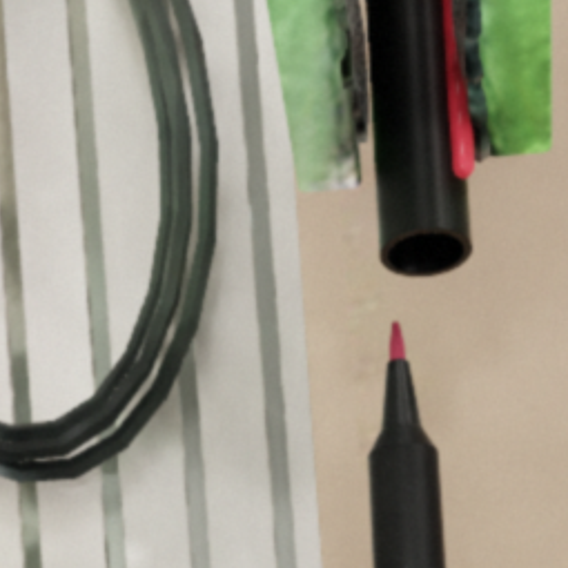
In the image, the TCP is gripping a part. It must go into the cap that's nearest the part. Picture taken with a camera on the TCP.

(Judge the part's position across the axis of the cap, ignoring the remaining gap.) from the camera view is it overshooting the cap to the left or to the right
to the left

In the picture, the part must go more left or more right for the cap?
More right

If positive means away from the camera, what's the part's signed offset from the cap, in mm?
+3.8 mm

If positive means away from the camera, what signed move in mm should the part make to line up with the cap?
-3.8 mm

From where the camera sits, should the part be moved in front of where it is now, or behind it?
in front
